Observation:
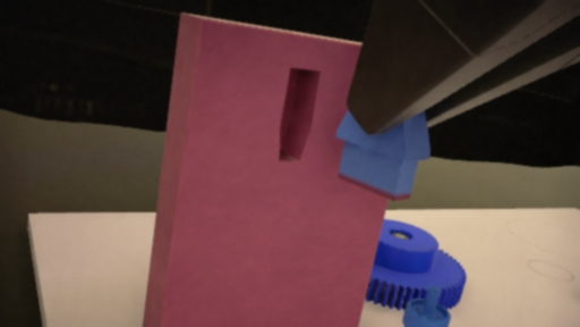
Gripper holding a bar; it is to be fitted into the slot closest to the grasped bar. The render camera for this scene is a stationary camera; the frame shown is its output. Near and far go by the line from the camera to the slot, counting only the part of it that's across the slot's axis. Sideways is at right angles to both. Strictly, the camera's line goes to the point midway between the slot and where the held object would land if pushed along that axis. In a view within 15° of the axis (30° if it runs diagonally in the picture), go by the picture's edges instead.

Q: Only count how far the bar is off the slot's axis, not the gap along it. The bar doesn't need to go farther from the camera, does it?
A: No, it doesn't.
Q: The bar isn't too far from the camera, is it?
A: Yes, it is.
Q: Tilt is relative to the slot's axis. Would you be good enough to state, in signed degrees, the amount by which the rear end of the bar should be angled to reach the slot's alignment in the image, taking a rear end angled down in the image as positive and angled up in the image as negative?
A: +6°
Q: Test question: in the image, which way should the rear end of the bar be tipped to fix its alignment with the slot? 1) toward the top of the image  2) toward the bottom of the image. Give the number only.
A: 2
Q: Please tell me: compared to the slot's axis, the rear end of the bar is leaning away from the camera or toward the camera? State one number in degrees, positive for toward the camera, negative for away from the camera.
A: -14
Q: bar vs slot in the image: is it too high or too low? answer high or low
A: high
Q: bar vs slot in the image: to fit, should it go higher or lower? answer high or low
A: low
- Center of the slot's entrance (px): [297, 116]
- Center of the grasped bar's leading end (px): [349, 126]
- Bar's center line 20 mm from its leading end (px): [414, 146]
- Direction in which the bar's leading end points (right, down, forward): [-0.66, -0.28, 0.70]
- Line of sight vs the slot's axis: 31°
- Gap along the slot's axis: 22.4 mm
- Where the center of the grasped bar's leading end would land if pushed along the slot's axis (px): [307, 106]
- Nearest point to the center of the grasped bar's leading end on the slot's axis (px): [338, 137]
